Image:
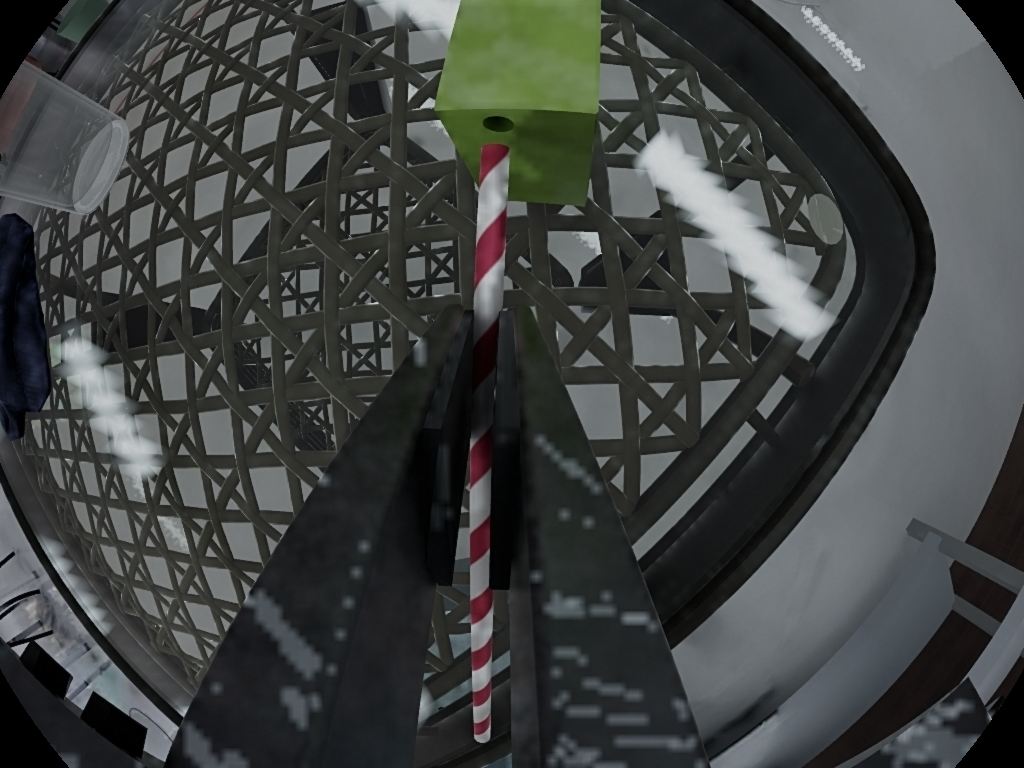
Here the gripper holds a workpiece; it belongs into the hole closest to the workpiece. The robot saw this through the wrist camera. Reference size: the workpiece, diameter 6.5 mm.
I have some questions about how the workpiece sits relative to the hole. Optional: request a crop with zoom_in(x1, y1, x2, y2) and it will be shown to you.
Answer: zoom_in(420, 90, 560, 230)
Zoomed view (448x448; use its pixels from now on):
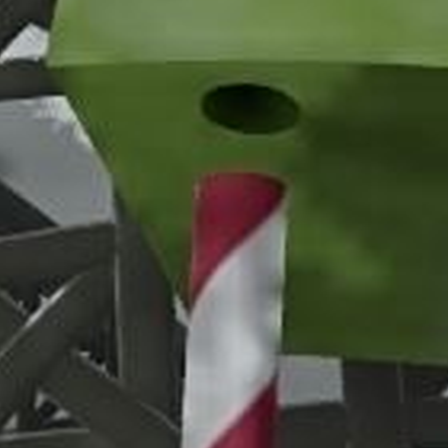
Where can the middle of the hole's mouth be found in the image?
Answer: [251, 109]
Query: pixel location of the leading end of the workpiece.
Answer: [241, 188]
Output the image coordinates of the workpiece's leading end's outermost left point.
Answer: [196, 186]
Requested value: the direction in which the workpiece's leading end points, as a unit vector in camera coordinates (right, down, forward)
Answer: [0.04, -0.98, -0.19]
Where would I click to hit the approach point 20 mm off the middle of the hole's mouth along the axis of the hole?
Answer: [218, 348]
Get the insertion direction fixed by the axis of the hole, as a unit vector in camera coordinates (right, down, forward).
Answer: [0.10, -0.99, -0.09]
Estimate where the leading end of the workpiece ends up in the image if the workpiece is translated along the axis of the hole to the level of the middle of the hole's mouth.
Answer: [252, 112]
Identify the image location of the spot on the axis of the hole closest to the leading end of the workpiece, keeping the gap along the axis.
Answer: [240, 185]
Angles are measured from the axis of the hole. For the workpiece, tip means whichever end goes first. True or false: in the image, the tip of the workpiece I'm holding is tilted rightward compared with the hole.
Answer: False
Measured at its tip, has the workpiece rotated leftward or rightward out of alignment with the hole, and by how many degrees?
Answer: Leftward, 4°
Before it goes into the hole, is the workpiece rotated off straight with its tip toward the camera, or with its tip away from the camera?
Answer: It's rotated with its tip toward the camera.
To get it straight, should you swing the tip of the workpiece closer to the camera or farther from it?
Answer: farther
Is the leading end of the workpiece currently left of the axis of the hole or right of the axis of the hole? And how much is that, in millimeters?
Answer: right, 0.1 mm
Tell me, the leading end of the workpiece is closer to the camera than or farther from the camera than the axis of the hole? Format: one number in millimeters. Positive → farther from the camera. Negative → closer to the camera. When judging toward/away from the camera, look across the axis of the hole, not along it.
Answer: 0.4
